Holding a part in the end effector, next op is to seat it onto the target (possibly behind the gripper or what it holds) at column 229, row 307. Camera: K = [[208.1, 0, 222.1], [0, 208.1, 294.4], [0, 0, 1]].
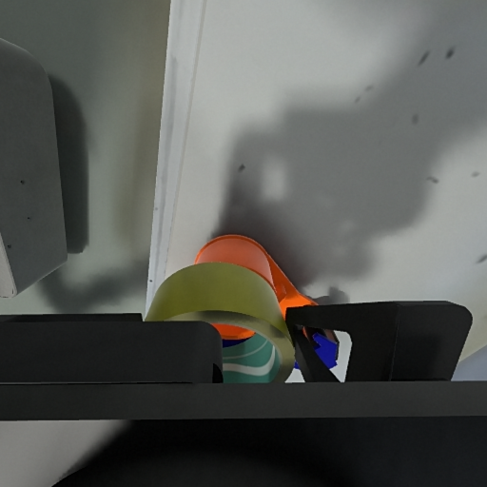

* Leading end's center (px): (215, 316)
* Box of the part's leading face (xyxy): [152, 261, 278, 354]
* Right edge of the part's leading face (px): (276, 319)
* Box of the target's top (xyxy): [183, 265, 277, 340]
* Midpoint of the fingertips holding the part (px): (214, 320)
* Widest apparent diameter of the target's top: 95 px
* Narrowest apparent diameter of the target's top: 74 px
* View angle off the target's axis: 39°
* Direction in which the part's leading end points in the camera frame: [-0.01, -0.61, 0.79]
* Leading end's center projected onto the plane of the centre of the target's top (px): (216, 310)
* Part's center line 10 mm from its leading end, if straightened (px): (214, 325)
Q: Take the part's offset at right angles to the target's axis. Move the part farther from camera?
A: No
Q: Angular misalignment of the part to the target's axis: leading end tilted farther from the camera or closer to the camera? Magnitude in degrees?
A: Closer, 1°
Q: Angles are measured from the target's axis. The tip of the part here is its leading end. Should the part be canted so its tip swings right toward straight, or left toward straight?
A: Right
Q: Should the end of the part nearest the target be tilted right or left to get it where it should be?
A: right
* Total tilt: 6°
